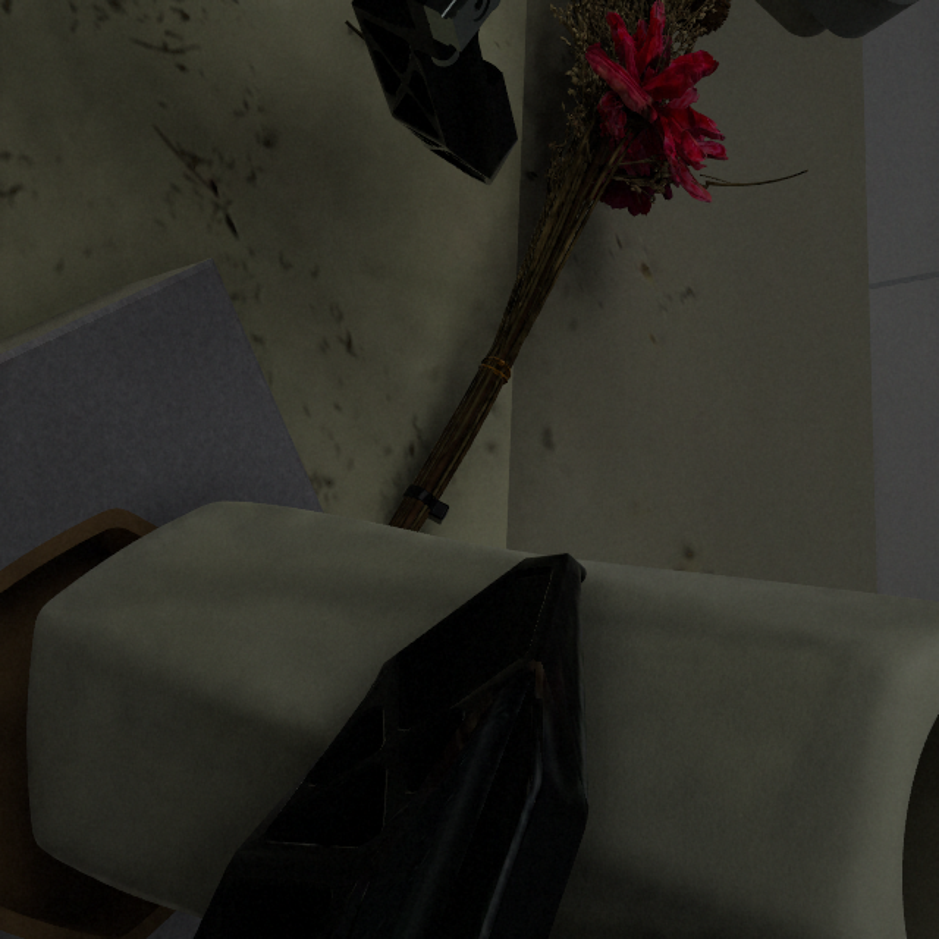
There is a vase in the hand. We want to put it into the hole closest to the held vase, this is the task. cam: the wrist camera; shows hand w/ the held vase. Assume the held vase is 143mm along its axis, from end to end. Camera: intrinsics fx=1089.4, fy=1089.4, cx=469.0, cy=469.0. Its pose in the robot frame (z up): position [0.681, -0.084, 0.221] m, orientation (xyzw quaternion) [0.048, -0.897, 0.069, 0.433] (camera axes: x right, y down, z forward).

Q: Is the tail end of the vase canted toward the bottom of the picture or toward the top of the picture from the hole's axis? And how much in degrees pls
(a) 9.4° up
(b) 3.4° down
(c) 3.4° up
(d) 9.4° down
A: b

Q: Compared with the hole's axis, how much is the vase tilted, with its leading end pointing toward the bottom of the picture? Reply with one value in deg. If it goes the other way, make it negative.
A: -3.4

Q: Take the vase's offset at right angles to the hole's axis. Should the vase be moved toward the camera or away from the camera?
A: toward the camera

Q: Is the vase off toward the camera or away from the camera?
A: away from the camera

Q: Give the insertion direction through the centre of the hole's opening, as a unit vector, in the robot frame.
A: [0.00, 0.00, -1.00]

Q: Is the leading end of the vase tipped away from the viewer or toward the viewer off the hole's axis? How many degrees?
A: 10.2° away

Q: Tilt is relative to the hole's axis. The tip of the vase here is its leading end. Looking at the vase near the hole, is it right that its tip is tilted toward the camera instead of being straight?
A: No

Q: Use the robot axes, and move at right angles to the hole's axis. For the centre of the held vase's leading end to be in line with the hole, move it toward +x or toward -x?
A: +x

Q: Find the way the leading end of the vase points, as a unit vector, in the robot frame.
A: [-0.18, -0.04, -0.98]

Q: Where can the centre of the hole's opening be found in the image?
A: (118, 728)

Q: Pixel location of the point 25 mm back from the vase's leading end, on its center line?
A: (282, 718)

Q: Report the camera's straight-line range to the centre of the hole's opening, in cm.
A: 22.4 cm

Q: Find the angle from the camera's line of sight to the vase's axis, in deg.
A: 28.6

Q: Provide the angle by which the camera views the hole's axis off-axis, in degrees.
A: 34.5

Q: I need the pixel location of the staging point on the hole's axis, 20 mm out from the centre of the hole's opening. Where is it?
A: (183, 735)

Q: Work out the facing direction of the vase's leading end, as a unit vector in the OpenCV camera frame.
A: [-0.66, 0.07, 0.75]

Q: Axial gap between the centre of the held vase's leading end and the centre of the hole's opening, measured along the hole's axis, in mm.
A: 19.3 mm

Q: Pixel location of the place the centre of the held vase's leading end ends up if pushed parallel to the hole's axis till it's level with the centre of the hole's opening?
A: (148, 699)
